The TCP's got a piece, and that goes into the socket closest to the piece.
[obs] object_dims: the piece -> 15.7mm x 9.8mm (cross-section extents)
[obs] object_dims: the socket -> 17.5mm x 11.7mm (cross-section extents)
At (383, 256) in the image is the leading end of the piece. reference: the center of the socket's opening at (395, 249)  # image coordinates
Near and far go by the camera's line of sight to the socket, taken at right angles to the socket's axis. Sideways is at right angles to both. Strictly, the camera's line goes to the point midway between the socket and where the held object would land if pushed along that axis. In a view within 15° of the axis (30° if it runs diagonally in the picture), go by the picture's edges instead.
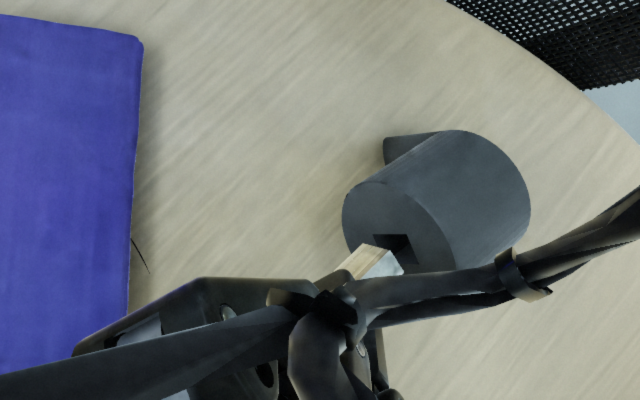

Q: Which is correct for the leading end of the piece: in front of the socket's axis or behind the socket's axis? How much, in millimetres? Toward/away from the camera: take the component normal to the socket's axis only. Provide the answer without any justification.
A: in front, 3.4 mm
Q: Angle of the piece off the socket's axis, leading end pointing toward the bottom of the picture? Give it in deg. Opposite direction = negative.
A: -7
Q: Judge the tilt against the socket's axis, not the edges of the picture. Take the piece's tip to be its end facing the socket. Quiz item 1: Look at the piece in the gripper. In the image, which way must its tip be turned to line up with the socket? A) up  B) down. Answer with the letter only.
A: B
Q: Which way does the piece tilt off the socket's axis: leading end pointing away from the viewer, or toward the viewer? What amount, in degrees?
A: toward, 13°
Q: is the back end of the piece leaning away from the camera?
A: yes
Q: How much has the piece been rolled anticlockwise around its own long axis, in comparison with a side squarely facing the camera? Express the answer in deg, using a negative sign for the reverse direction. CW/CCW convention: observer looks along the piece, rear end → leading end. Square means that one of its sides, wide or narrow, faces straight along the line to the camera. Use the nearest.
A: -32
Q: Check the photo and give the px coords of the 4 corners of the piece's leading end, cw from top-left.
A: (363, 242), (391, 249), (405, 271), (376, 263)
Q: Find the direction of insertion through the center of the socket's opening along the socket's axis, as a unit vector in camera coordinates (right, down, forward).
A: [0.70, -0.45, 0.56]
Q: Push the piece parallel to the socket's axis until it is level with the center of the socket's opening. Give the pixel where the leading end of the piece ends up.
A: (399, 244)
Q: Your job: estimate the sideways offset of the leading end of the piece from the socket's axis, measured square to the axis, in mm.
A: 3.4 mm
